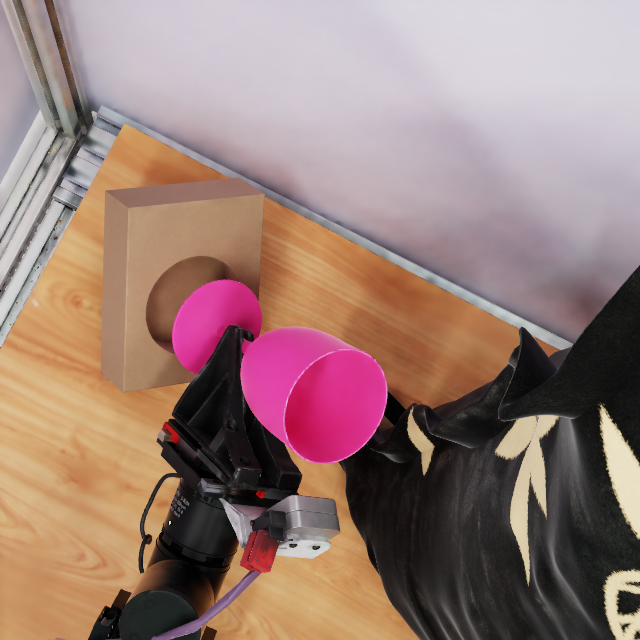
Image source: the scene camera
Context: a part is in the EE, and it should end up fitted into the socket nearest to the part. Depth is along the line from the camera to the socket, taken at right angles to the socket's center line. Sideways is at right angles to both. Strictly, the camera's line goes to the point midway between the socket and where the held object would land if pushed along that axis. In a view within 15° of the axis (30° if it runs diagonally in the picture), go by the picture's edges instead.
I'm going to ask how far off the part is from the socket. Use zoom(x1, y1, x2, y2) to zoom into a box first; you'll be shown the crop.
zoom(80, 160, 390, 470)
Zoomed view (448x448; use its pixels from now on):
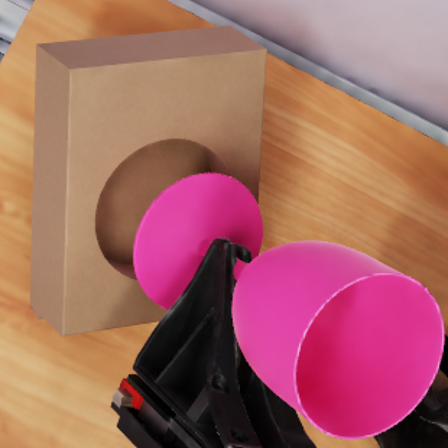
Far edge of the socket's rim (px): x=213, y=250
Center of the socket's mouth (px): x=165, y=211
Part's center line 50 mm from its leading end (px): x=246, y=274
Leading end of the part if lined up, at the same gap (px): x=196, y=235
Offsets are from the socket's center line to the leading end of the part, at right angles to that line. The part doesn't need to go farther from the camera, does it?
No, it doesn't.
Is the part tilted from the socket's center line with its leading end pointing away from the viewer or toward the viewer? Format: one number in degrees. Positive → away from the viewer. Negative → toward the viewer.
-1
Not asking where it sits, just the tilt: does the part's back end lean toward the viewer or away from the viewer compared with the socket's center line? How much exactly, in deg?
Away, 1°
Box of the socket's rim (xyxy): [94, 139, 233, 281]
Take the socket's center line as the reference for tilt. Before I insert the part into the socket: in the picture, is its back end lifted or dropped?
Lifted
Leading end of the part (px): x=197, y=242
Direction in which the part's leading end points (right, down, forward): [-0.53, -0.31, 0.79]
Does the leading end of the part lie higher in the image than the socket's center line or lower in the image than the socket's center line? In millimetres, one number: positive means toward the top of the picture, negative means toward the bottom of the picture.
-2
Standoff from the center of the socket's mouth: 37 mm
